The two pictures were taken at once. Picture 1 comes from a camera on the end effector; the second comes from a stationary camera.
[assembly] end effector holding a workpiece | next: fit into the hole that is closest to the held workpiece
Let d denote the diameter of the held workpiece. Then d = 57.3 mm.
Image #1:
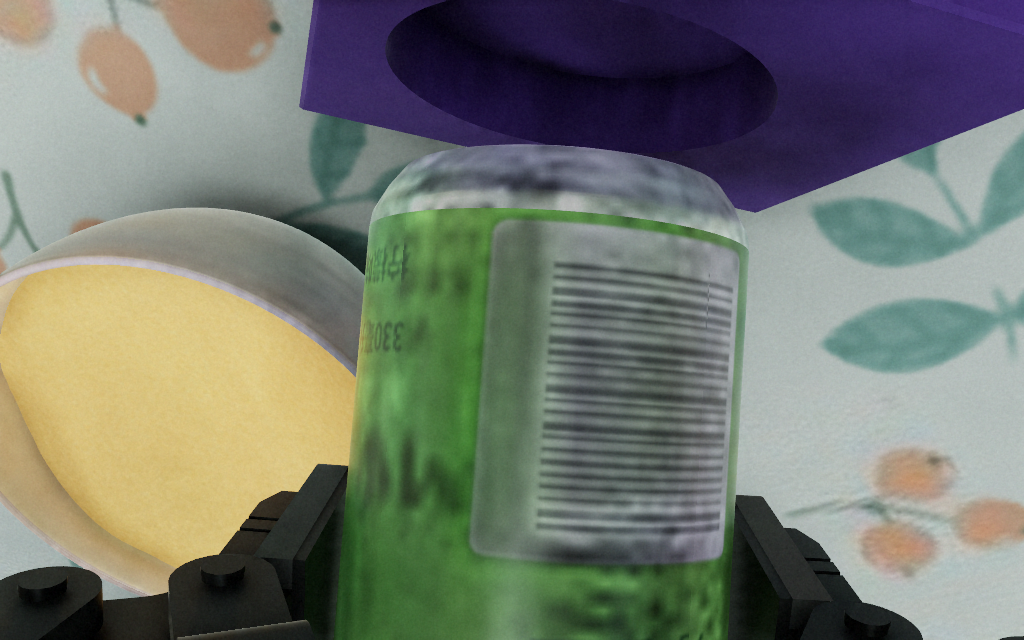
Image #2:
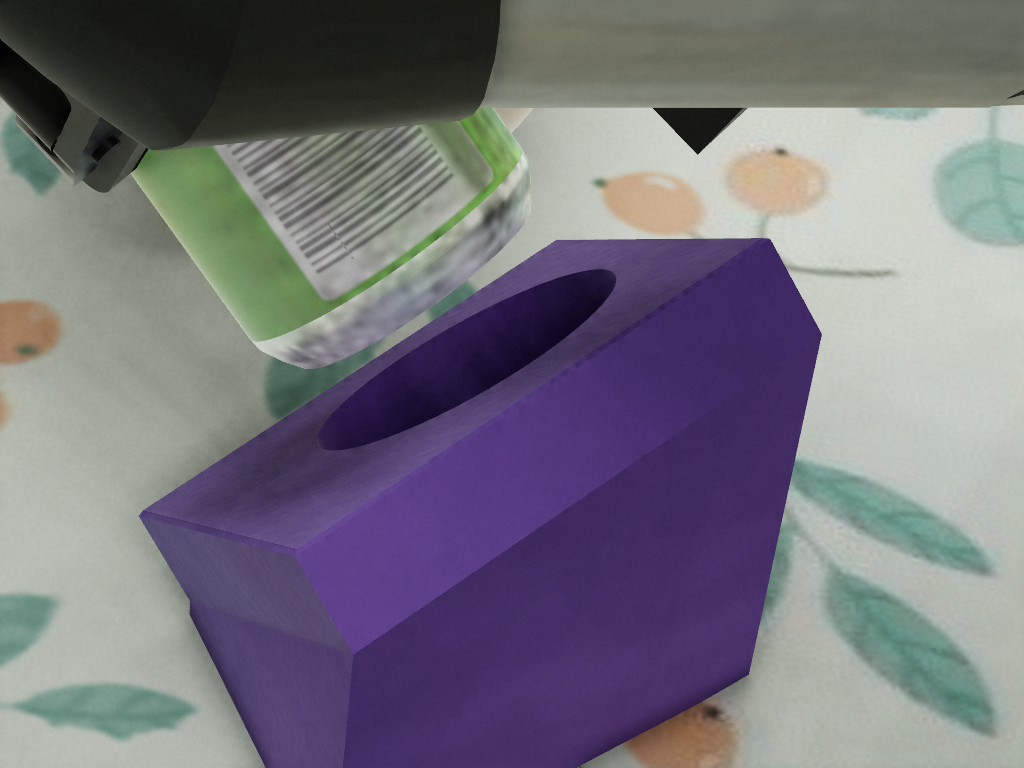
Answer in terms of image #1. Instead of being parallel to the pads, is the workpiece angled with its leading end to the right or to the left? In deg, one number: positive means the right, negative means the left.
0

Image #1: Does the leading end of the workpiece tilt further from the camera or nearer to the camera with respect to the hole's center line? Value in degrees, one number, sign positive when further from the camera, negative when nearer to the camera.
-3

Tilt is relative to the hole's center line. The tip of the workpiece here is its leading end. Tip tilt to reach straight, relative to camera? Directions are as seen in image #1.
3° away from the camera.

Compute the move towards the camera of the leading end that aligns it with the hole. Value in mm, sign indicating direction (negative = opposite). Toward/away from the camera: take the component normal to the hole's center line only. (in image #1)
+2.8

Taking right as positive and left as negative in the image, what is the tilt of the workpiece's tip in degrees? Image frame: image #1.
-4°

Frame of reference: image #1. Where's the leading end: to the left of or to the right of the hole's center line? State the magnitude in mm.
0.3 mm left
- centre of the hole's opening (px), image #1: (578, 87)
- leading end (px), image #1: (561, 185)
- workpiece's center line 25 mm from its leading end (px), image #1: (549, 347)
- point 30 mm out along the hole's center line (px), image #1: (549, 278)
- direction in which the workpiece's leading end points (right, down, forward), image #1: [0.07, -0.99, 0.08]
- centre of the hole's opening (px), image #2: (465, 358)
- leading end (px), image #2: (416, 286)
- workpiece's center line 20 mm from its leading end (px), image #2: (350, 192)
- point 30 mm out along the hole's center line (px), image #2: (380, 209)
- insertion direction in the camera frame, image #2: [0.48, 0.85, 0.22]
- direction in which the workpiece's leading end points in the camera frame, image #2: [0.56, 0.80, 0.22]
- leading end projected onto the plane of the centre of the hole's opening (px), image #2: (457, 359)
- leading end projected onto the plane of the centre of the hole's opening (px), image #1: (575, 94)
